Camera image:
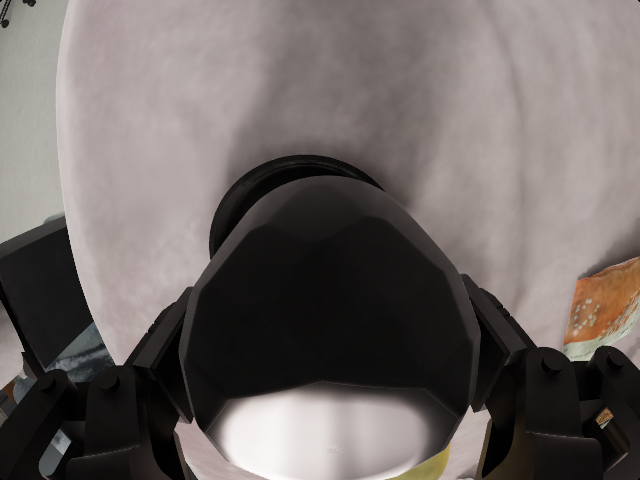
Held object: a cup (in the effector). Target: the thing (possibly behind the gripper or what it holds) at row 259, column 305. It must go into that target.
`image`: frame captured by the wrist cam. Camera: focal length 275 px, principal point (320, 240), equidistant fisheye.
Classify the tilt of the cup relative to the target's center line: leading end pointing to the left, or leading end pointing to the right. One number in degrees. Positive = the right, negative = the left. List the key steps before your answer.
Leading end at (327, 277)
50 mm back along its center line: (330, 385)
If it were straight, that would be at (329, 378)
The difference has a component of 1.9 px to the right
At about 4.53 px/mm, that's 1.9 / 4.53 = 0.4 mm
Its rear end leans asin(0.4 / 50) = 0° that way
Final answer: 0
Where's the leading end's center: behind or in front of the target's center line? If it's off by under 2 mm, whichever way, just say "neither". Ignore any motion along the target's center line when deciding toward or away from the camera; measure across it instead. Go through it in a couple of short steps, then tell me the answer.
Leading end at (327, 277), target at (305, 259)
Gap along the axis ≈ 10.1 mm
Pushed straight in, it lands at (326, 266)
Its miss has a component of 5.7 px away from the viewer
Scale that way ≈ 2.26 px/mm
Offset = 5.7 / 2.26 = 2.5 mm
Final answer: Behind
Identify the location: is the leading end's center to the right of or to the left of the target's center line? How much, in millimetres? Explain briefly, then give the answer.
Leading end at (327, 277), target at (305, 259)
Gap along the axis ≈ 10.1 mm
Pushed straight in, it lands at (326, 266)
Its miss has a component of 21.5 px to the right
Scale that way ≈ 2.47 px/mm
Offset = 21.5 / 2.47 = 8.7 mm
Final answer: Right, 8.7 mm
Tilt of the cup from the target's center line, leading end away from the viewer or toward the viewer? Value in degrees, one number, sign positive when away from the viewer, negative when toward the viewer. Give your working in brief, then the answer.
Leading end at (327, 277)
50 mm back along its center line: (330, 385)
If it were straight, that would be at (329, 378)
The difference has a component of 6.3 px away from the viewer
At about 2.89 px/mm, that's 6.3 / 2.89 = 2.2 mm
Its rear end leans asin(2.2 / 50) = 3° that way, so its leading end points toward the viewer
Final answer: -3
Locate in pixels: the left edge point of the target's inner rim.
(213, 253)
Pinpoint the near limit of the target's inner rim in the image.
(310, 160)
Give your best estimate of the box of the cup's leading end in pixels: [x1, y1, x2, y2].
[228, 175, 424, 350]
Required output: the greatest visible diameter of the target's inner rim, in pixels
188 px
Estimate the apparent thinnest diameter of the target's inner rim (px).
174 px
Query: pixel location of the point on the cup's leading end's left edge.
(228, 271)
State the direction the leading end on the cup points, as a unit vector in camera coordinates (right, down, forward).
[0.00, -0.37, 0.93]
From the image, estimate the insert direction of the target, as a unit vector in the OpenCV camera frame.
[0.01, -0.33, 0.95]
